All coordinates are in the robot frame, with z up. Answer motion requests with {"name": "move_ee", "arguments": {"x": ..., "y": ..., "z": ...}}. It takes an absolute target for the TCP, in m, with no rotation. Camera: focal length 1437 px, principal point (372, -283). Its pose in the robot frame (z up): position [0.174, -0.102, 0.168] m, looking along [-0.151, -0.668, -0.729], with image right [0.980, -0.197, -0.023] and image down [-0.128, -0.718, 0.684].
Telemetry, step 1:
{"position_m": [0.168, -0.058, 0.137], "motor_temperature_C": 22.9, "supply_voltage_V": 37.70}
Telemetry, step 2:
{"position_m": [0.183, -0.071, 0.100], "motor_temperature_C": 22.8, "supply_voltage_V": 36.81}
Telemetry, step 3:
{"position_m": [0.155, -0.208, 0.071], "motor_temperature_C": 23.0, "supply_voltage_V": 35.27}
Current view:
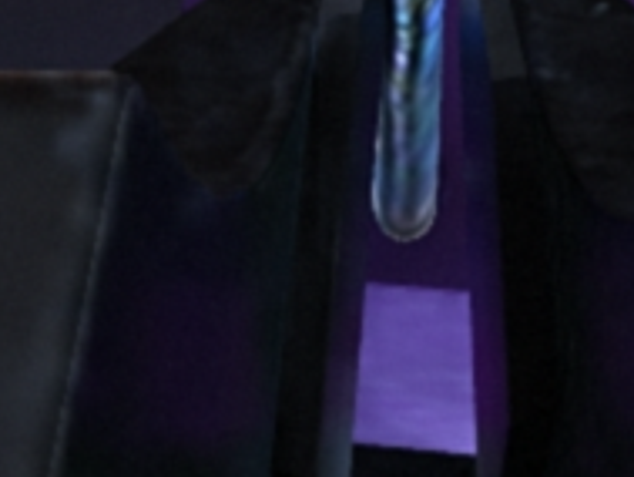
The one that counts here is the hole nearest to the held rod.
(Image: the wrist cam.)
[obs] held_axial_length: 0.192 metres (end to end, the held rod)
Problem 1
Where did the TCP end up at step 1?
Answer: [0.168, -0.058, 0.137]

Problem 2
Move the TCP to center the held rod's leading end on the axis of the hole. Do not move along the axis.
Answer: {"name": "move_ee", "arguments": {"x": 0.156, "y": -0.208, "z": 0.065}}

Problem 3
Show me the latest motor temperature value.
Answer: 23.0 C
